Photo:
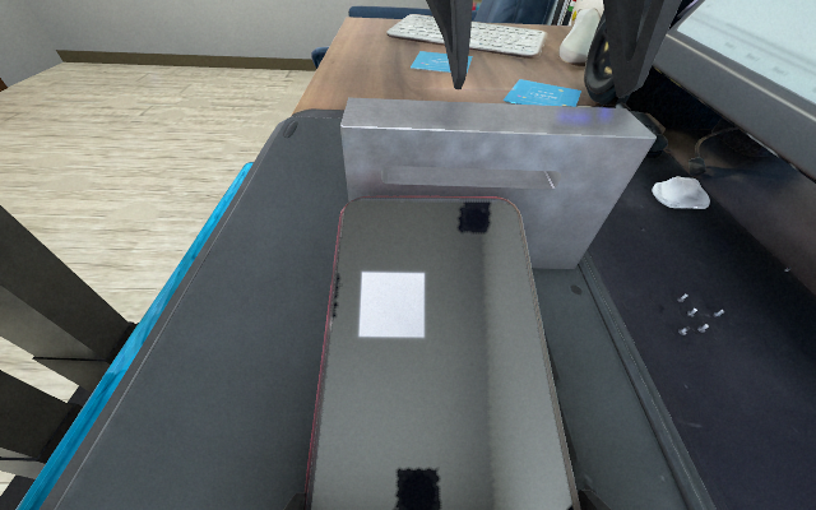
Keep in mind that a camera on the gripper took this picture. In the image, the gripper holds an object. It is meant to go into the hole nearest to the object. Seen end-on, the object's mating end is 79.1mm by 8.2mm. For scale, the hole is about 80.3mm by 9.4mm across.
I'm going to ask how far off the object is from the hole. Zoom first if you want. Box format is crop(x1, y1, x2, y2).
crop(250, 60, 700, 510)
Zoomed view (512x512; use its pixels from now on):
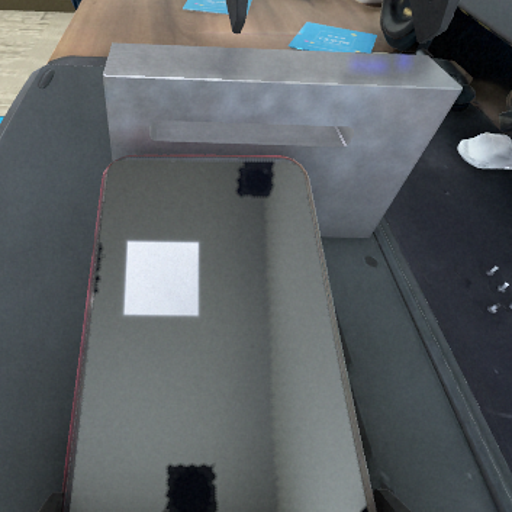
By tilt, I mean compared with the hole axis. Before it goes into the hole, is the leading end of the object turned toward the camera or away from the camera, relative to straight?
toward
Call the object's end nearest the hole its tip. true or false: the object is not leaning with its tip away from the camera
true
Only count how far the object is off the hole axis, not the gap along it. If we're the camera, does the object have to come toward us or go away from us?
toward us
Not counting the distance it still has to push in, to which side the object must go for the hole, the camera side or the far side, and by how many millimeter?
To the camera side, 3 mm.
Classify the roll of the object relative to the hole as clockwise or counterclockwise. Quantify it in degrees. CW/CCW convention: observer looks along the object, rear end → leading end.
Counterclockwise, 1 deg
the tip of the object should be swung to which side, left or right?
left
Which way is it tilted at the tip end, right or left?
right
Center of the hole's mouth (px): [252, 134]
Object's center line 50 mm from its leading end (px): [212, 278]
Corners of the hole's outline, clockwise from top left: [149, 120], [357, 127], [348, 147], [149, 140]
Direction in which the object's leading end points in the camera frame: [-0.02, -0.88, 0.47]
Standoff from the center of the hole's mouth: 6 mm
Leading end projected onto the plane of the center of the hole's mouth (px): [203, 149]
